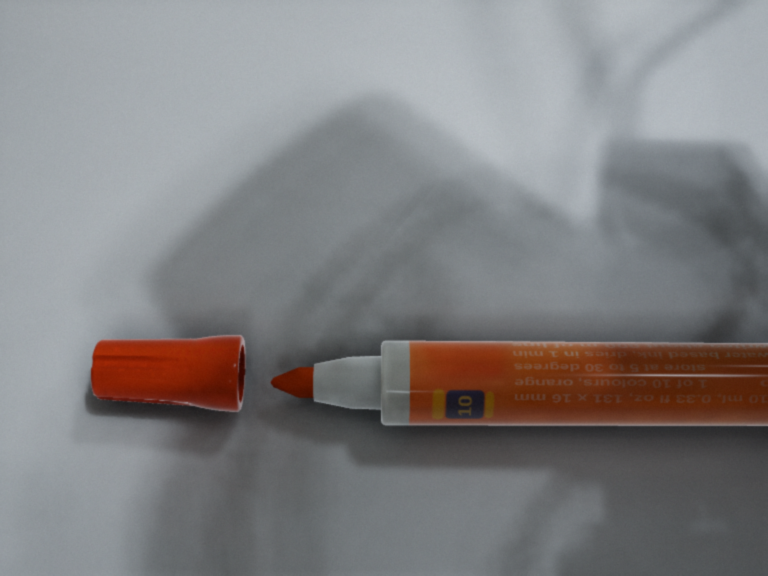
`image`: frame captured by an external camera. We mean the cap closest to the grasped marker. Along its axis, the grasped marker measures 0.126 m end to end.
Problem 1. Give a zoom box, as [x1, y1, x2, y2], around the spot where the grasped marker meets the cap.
[190, 280, 380, 470]
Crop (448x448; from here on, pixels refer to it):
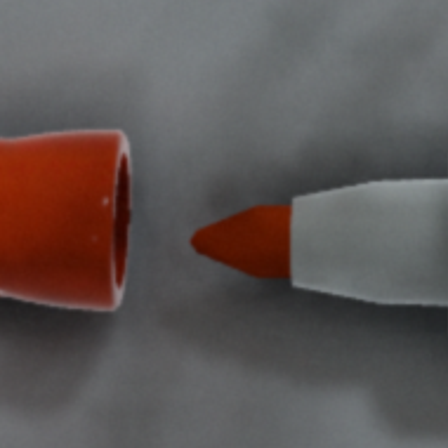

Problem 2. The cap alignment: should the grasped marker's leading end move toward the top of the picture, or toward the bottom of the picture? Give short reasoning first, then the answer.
Leading end at (189, 241), cap at (121, 220)
Gap along the axis ≈ 5.5 mm
Pushed straight in, it lands at (122, 239)
Its miss has a component of 18.8 px toward the bottom of the picture
Scale that way ≈ 12.2 px/mm
Offset = 18.8 / 12.2 = 1.5 mm
So: Up

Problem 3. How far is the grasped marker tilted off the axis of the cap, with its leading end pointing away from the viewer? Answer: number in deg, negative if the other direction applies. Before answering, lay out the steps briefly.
If it were straight, the grasped marker would be seen about 86° from end-on
It's seen about 84° from end-on
Its rear end leans 86 - 84 = 2° toward the viewer, so its leading end points away from the viewer
So: 2

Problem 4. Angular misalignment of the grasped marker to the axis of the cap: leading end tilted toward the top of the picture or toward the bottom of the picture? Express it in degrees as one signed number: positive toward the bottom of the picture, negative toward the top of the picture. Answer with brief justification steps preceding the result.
Leading end at (189, 241)
20 mm back along its center line: (431, 242)
If it were straight, that would be at (431, 248)
The difference has a component of 6.1 px toward the top of the picture
At about 12.15 px/mm, that's 6.1 / 12.15 = 0.5 mm
Its rear end leans asin(0.5 / 20) = 1° that way, so its leading end points toward the bottom of the picture
So: 1

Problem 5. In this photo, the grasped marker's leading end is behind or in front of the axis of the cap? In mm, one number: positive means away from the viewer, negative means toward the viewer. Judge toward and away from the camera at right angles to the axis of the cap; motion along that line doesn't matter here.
1.1

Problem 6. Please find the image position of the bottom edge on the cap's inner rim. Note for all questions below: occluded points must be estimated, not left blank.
(118, 289)

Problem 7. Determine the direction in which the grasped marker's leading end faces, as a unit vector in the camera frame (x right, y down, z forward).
[-1.00, 0.00, 0.00]

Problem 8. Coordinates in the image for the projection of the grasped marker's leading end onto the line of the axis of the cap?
(188, 222)

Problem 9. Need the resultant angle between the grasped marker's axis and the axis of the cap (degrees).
2°
